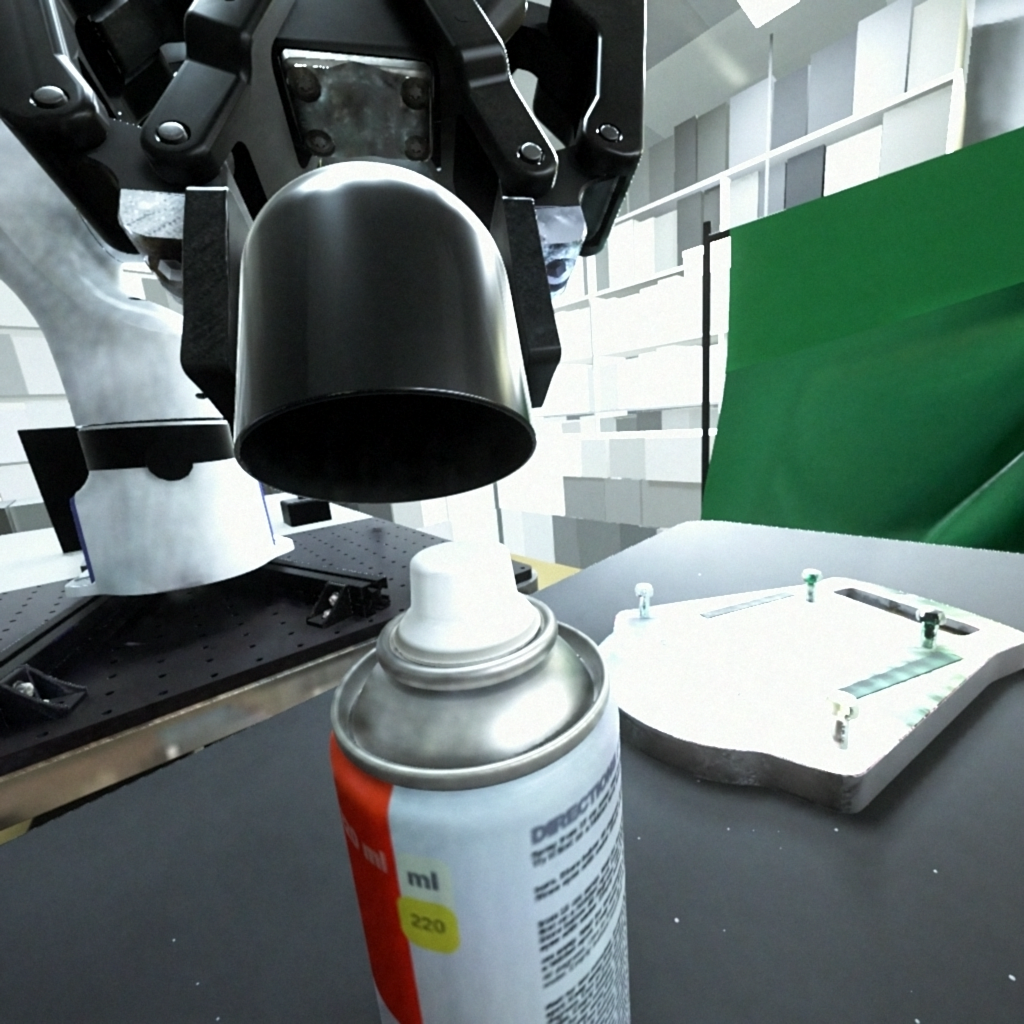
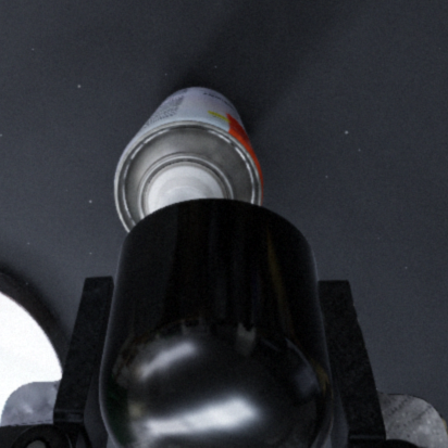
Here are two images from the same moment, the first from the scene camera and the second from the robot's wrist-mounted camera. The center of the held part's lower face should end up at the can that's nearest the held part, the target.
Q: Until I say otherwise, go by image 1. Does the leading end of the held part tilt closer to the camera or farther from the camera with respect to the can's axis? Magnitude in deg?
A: 26° closer
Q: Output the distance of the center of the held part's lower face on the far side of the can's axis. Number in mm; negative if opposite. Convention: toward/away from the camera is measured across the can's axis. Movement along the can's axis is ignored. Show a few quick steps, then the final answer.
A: Image 1: leading end at (398, 463), can at (459, 552)
Image 2: leading end at (215, 269), can at (184, 214)
Let g be the gap along the axis, d the offset away from image 1's camera, and s the offset to the right in image 1
s ≈ -8.8 mm
In image 1 it looks 17.9 mm out along the axis: 0.96 g + 0.28 d + 0.02 s = 17.9
In image 2 it looks 13.5 mm out along the axis: 0.3 g + 0.94 d + 0.17 s = 13.5
Solving: g = 15.6 mm, d = 11.0 mm
=> 11.0
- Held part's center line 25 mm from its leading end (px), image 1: (389, 348)
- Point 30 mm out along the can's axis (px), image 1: (439, 375)
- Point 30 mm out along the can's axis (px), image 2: (178, 251)
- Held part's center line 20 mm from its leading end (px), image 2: (214, 333)
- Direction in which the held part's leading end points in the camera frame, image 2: [0.10, -0.58, 0.81]
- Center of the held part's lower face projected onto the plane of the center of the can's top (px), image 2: (214, 249)
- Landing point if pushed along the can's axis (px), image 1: (409, 543)
